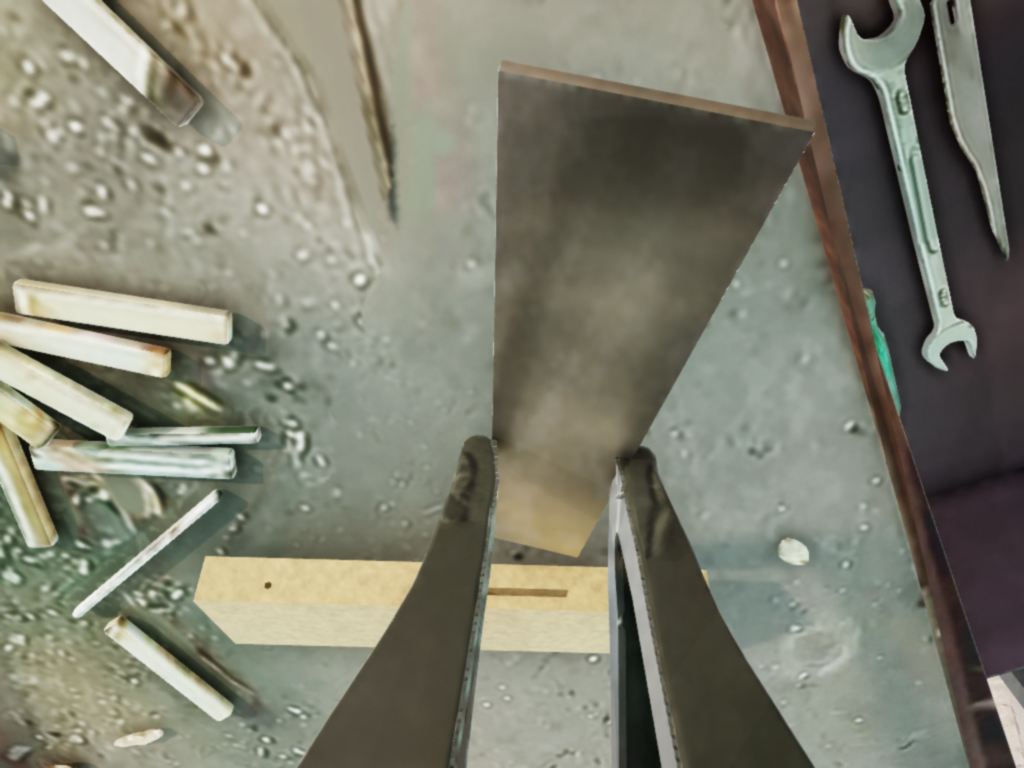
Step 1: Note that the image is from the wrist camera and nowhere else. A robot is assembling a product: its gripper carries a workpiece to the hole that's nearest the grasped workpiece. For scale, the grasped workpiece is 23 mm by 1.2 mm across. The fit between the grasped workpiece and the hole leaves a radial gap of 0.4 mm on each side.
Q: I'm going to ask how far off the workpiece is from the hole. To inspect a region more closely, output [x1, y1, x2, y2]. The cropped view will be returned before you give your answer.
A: [330, 300, 720, 690]
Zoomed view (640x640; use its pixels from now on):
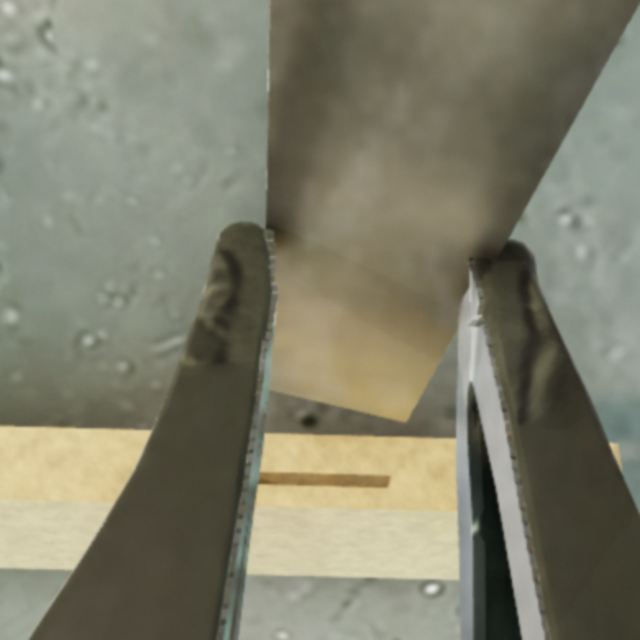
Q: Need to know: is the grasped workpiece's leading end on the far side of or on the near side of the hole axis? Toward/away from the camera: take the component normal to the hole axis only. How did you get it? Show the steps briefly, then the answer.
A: Leading end at [335, 402], hole at [316, 479]
Gap along the axis ≈ 9.3 mm
Pushed straight in, it lands at [332, 424]
Its miss has a component of 56.9 px to the far side
Scale that way ≈ 6.01 px/mm
Offset = 56.9 / 6.01 = 9.5 mm
So: far side
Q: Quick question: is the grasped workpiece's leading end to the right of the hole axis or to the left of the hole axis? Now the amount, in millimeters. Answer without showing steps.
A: right, 1.3 mm
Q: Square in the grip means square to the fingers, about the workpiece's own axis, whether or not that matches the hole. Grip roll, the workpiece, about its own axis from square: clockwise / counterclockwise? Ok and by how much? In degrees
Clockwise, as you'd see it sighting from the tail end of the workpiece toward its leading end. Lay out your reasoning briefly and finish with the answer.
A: Across its leading end, its midline runs from [263, 385] to [406, 419]
Square in the fingers, that would run from [261, 396] to [408, 407]
So it's rolled about 9° clockwise
So: clockwise, 9°
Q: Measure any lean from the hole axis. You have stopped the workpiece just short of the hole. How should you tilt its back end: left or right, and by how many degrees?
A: Left, 2°
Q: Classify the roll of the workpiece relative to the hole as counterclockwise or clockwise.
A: clockwise
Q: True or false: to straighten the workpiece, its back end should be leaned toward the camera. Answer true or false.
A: false
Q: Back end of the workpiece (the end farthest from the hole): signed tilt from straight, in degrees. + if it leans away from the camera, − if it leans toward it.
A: -10°
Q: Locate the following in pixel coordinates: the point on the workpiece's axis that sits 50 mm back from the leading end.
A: [359, 311]
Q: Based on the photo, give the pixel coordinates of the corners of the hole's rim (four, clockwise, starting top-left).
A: [241, 471], [391, 475], [392, 488], [241, 484]
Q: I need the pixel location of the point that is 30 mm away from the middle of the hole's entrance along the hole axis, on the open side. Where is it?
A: [325, 405]
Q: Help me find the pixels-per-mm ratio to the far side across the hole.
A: 6.2
